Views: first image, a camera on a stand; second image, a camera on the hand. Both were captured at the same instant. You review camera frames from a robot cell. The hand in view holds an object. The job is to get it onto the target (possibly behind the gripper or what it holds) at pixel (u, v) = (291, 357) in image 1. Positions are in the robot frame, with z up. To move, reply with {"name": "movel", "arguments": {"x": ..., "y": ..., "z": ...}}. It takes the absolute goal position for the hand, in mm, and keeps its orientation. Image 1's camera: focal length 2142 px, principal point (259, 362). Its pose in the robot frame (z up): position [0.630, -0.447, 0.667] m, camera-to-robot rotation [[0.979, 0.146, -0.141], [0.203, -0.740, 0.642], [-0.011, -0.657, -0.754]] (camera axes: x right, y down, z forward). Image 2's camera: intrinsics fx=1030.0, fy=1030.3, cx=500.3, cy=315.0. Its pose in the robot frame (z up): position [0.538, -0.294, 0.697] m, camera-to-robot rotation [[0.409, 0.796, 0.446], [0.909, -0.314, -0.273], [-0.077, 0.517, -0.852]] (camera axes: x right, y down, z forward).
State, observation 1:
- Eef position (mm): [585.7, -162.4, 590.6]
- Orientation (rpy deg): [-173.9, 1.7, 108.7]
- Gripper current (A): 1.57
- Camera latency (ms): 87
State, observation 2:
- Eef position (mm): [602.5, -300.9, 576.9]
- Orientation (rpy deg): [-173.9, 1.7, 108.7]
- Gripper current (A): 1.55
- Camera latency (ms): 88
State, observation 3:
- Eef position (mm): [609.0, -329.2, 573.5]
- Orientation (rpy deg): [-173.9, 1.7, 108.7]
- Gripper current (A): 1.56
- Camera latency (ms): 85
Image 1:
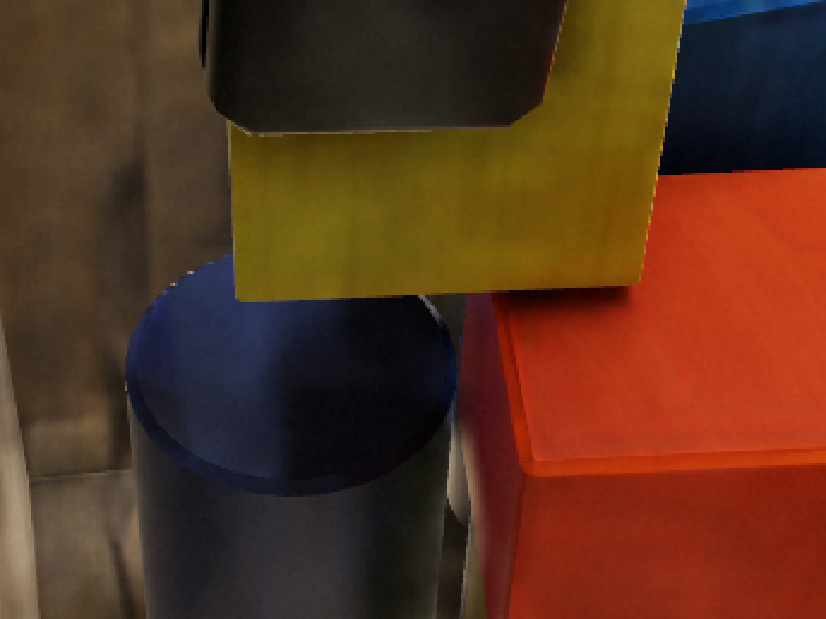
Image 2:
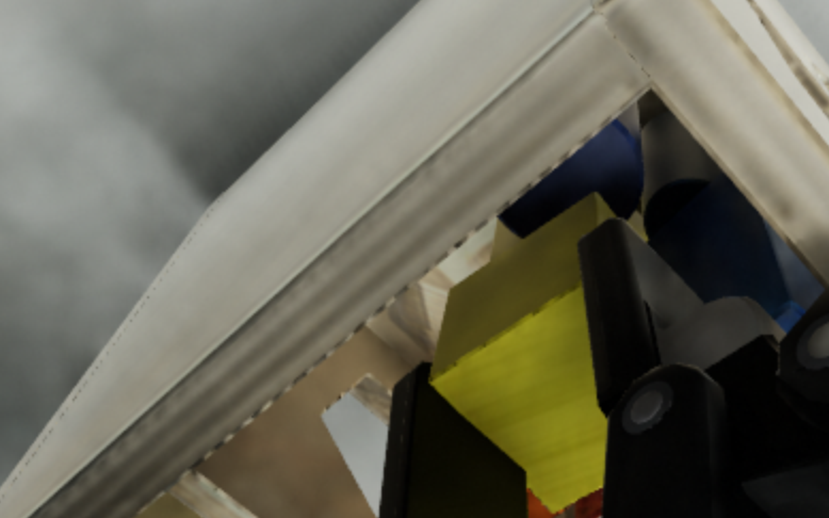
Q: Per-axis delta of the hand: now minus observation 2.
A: [6.5, -28.3, -3.4]

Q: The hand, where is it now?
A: [609.0, -329.2, 573.5]
